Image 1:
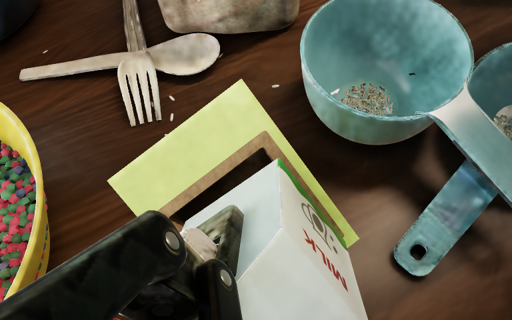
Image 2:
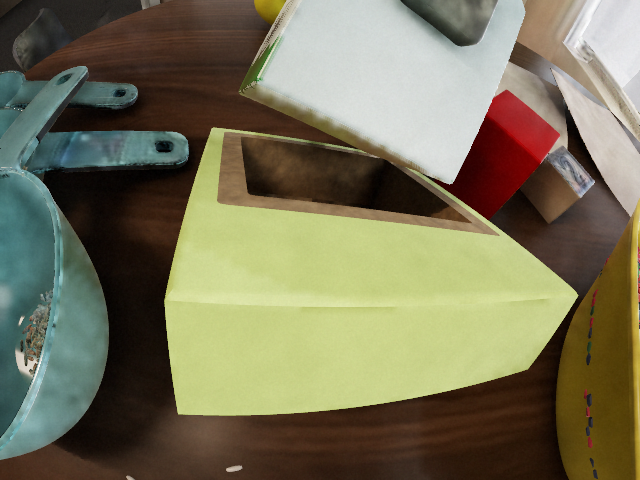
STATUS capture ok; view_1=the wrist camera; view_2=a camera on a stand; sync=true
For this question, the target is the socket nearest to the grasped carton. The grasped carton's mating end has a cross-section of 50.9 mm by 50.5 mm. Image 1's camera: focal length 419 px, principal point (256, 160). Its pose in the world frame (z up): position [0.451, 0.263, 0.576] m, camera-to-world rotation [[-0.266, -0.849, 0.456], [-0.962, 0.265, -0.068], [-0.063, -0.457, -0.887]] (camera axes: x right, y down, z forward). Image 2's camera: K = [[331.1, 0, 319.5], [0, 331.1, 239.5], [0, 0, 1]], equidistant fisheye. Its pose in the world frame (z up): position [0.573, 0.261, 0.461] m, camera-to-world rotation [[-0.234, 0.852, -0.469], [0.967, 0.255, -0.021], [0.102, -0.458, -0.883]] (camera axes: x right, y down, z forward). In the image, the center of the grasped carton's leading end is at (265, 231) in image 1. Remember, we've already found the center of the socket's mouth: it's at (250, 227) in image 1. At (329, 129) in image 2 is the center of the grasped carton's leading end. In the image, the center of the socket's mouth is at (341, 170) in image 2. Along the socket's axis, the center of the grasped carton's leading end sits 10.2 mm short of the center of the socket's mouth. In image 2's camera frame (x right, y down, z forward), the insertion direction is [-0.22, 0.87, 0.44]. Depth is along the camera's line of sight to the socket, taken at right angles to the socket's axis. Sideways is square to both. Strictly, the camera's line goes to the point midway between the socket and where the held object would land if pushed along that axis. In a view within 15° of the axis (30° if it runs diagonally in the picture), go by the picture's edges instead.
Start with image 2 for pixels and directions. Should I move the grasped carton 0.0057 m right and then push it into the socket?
No. Swing the grasped carton's tail end 11° left and 12° closer to the camera, pivoting on its leading end. Then make that move, and slide it straight in.
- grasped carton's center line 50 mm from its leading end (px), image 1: (265, 312)
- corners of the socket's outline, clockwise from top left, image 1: (167, 218), (262, 145), (330, 235), (239, 305)
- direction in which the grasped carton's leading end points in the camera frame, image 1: [0.02, -0.37, 0.93]
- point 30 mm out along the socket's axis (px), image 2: (368, 63)
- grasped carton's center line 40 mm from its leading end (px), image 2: (388, 8)
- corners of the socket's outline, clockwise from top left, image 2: (240, 135), (386, 159), (473, 223), (247, 195)
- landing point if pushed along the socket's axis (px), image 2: (321, 164)
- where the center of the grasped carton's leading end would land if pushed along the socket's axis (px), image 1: (263, 224)
